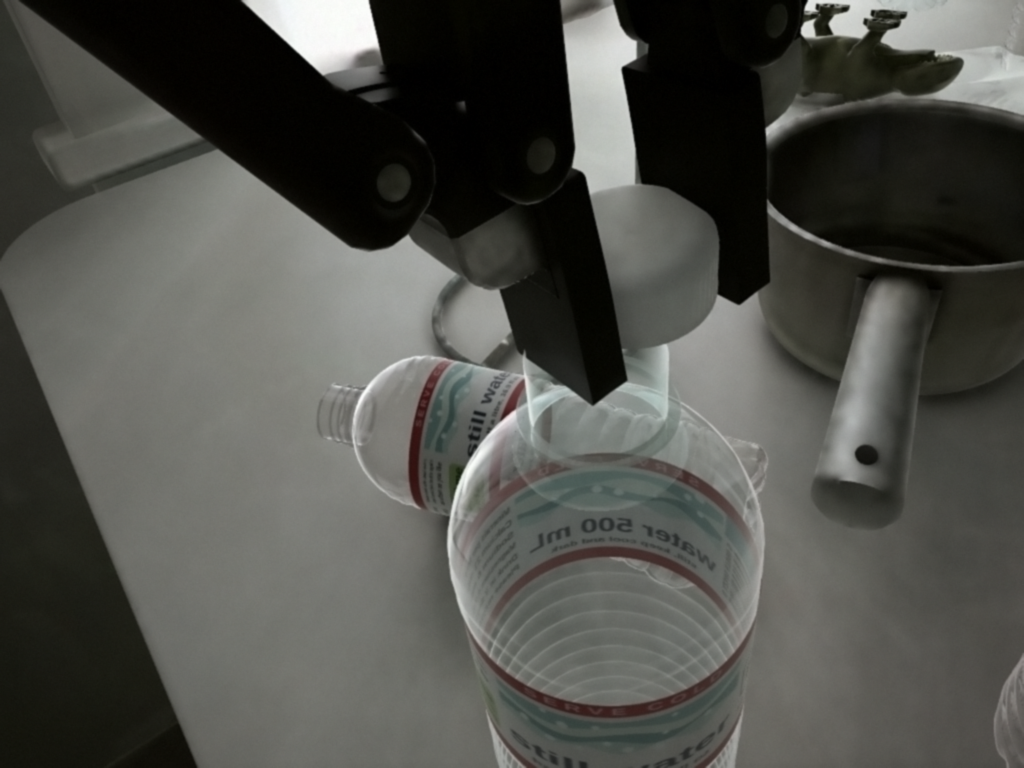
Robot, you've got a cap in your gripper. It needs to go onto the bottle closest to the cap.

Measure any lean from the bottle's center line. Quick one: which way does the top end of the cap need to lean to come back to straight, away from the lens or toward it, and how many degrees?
Away from the lens, 8°
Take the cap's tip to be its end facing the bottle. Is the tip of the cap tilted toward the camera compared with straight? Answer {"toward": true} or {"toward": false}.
{"toward": false}
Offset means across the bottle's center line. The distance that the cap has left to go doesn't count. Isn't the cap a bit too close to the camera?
No
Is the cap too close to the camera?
No.
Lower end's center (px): [632, 287]
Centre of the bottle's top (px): [597, 404]
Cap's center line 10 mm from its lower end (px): [630, 241]
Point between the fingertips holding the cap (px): [646, 321]
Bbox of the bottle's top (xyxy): [515, 351, 680, 465]
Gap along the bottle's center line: 18 mm
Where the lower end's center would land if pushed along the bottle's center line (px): [633, 367]
